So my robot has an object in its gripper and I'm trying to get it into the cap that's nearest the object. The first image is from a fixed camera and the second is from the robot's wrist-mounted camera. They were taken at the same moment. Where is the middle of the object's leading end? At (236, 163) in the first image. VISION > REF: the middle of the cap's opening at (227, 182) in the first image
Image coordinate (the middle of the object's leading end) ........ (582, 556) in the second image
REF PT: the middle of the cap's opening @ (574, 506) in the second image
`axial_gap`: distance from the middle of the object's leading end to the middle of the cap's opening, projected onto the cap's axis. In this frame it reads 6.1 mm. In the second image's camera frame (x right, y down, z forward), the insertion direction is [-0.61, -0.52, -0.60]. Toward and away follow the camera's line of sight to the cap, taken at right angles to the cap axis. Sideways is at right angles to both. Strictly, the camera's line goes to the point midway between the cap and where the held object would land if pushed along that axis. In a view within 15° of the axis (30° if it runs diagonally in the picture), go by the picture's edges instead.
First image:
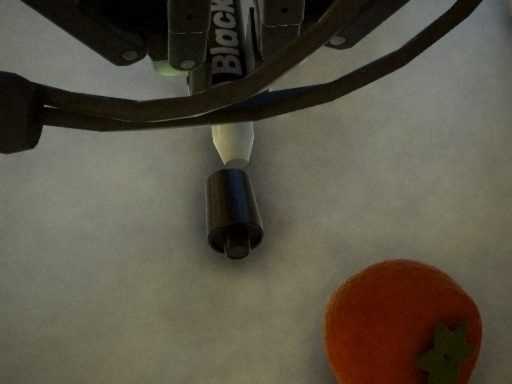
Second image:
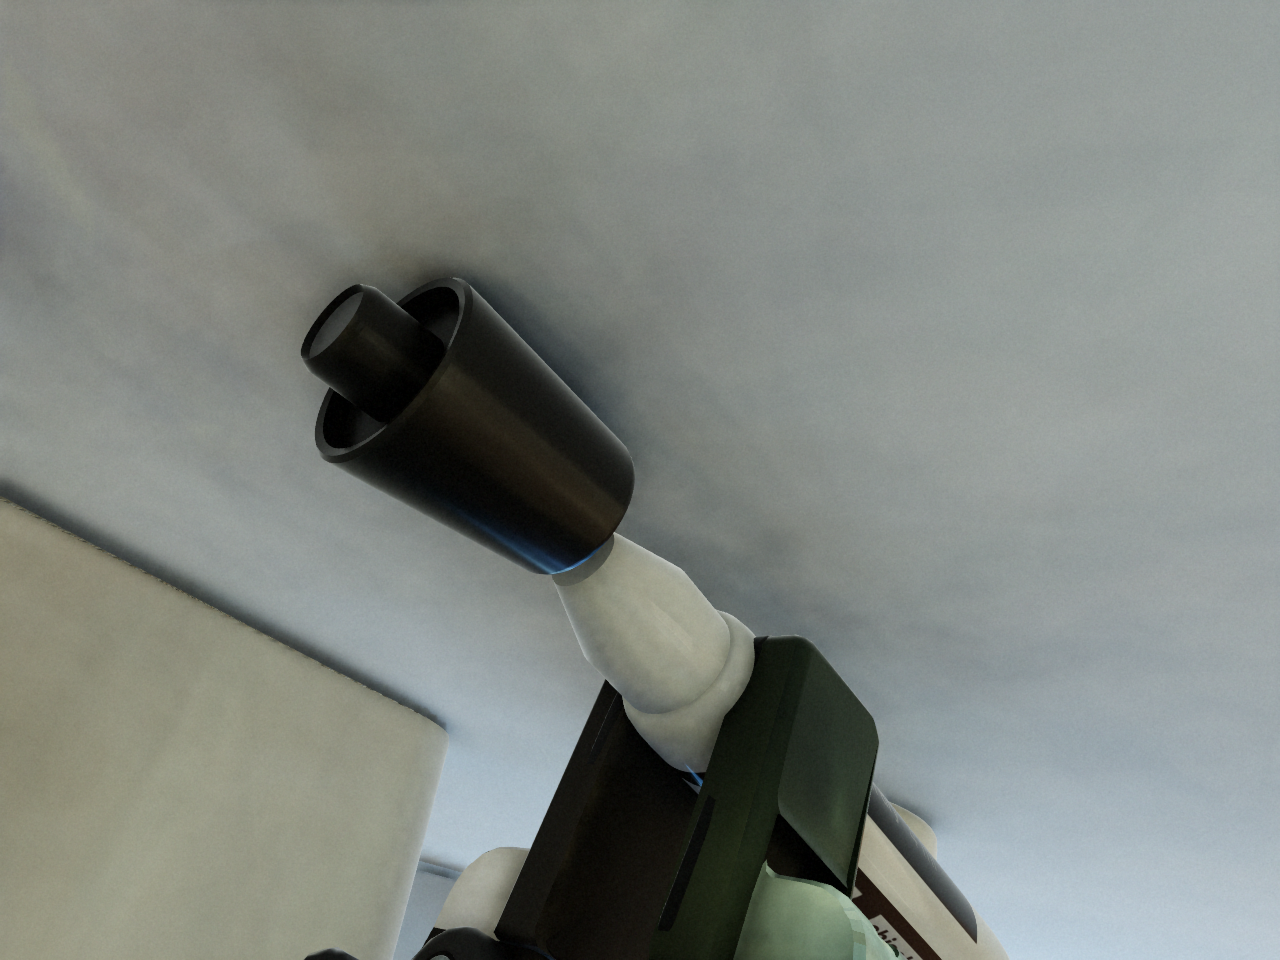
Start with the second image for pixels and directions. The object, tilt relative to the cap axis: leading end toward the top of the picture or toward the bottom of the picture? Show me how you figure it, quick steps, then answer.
Leading end at (582, 556)
50 mm back along its center line: (799, 797)
If it were straight, that would be at (815, 722)
The difference has a component of 68.1 px toward the bottom of the picture
At about 7.43 px/mm, that's 68.1 / 7.43 = 9.2 mm
Its tail end leans asin(9.2 / 50) = 11° that way, so its leading end points toward the top of the picture
So: up

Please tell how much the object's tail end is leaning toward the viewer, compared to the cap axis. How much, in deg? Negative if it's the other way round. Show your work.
Leading end at (582, 556)
50 mm back along its center line: (799, 797)
If it were straight, that would be at (815, 722)
The difference has a component of 34.1 px toward the viewer
At about 6.45 px/mm, that's 34.1 / 6.45 = 5.3 mm
Its tail end leans asin(5.3 / 50) = 6° that way, so its leading end points away from the viewer
So: 6

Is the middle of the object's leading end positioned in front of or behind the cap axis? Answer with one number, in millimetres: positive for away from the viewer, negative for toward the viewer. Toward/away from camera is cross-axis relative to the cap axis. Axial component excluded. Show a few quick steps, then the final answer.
The second image: leading end at (582, 556), cap at (574, 506)
The first image: leading end at (236, 163), cap at (227, 182)
Let g be the gap along the axis, d the offset away from the second image's camera, and s the offset downward in the second image
s ≈ 3.6 mm
In the second image it looks 3.8 mm out along the axis: 0.82 g - 0.57 d + 0.01 s = 3.8
In the first image it looks 4.0 mm across the axis (right is positive): 0.8 d + 0.6 s = 4.0
Solving: g = 6.2 mm, d = 2.3 mm
So: 2.3
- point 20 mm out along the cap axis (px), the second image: (690, 594)
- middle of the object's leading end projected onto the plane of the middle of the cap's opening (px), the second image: (543, 527)
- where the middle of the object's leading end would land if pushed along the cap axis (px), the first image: (238, 177)

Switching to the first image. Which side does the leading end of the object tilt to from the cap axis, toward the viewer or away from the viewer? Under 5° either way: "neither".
away

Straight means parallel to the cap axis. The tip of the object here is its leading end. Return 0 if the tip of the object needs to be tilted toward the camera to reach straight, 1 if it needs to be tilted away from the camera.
0
